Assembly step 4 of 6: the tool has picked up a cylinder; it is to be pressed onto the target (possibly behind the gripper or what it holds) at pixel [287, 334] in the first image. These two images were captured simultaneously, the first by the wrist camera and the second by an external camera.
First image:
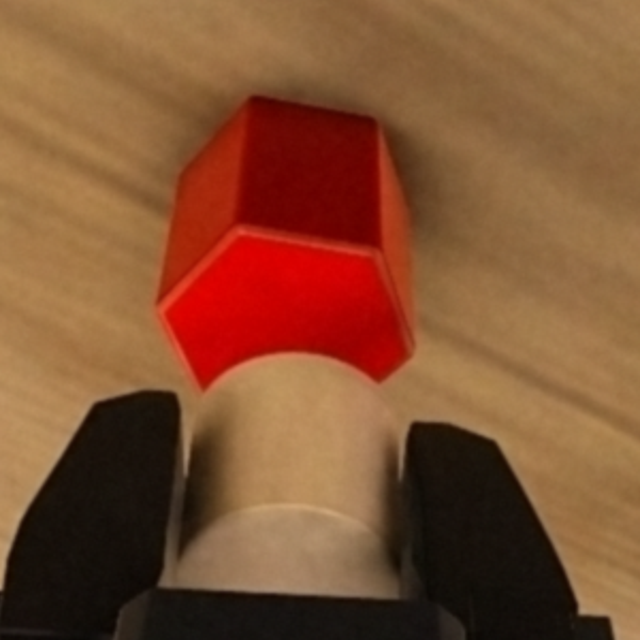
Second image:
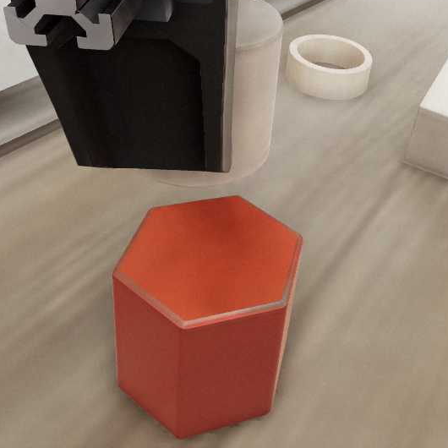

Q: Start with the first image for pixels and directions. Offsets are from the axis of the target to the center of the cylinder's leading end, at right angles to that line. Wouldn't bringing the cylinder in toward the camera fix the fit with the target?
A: No

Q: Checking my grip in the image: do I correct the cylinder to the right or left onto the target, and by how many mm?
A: Left, 2.2 mm
